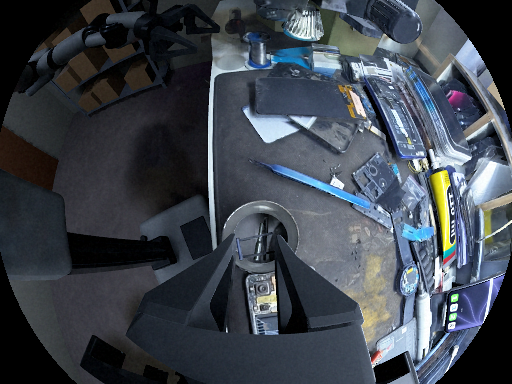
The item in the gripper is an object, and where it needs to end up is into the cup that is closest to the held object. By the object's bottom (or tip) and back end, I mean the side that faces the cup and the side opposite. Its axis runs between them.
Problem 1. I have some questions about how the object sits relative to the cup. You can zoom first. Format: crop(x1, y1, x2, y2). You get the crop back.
crop(130, 180, 290, 340)
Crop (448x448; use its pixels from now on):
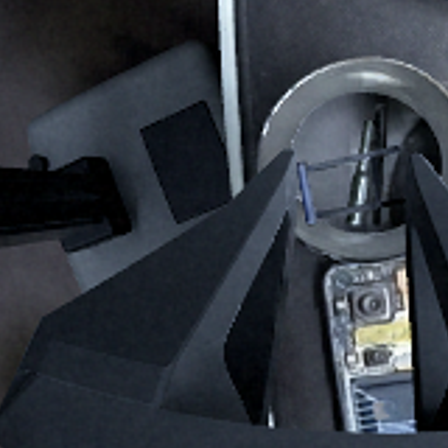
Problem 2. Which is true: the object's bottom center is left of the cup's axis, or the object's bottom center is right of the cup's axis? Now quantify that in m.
0.003 m left
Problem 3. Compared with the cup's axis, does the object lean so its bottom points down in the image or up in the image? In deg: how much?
Unclear from this view: probably between 1° down and 67° down. A closer look or another angle would help.
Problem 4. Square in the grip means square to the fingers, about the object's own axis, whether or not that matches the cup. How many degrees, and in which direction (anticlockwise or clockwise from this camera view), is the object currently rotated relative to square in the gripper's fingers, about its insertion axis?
13°, anticlockwise
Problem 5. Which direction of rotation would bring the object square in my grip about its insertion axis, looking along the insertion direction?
Clockwise
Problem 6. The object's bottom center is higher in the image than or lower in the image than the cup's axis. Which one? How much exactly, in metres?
0.006 m lower
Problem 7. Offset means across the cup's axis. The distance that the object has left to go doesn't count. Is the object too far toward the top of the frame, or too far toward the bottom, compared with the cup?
Too far toward the bottom
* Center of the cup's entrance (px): [365, 161]
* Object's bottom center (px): [353, 185]
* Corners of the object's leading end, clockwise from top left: [296, 164], [397, 145], [411, 205], [307, 225]
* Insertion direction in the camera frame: [0.02, 0.27, 0.96]
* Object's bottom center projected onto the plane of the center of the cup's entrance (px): [353, 185]
